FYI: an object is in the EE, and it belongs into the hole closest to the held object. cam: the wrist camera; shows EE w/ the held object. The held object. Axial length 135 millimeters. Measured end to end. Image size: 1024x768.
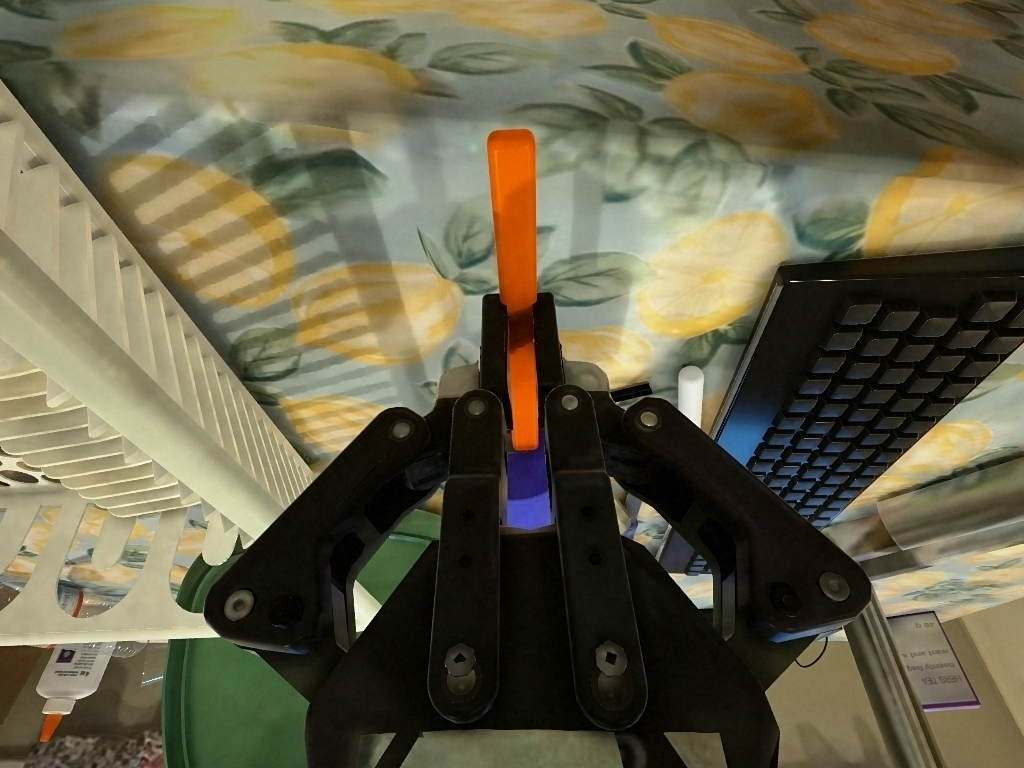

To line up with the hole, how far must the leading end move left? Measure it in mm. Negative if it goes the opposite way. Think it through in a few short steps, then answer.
Leading end at (525, 445), hole at (514, 442)
Gap along the axis ≈ 0.6 mm
Pushed straight in, it lands at (525, 446)
Its miss has a component of 10.7 px right
Scale that way ≈ 2.3 px/mm
Offset = 10.7 / 2.3 = 4.7 mm
Final answer: 4.7
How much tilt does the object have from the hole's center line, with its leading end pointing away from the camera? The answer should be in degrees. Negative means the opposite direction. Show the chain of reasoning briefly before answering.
If it were straight, the object would be seen about 31° from end-on
It's seen about 31° from end-on
Its back end leans 31 - 31 = 0°
Final answer: 0
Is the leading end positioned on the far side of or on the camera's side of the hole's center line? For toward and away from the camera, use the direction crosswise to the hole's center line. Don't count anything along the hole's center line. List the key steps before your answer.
Leading end at (525, 445), hole at (514, 442)
Gap along the axis ≈ 0.6 mm
Pushed straight in, it lands at (525, 446)
Its miss has a component of 3.9 px towards the camera
Scale that way ≈ 1.99 px/mm
Offset = 3.9 / 1.99 = 2.0 mm
Final answer: Camera's side
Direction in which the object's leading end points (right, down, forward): [0.05, 0.61, 0.79]
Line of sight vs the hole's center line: 31°
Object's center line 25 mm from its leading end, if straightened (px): (524, 412)
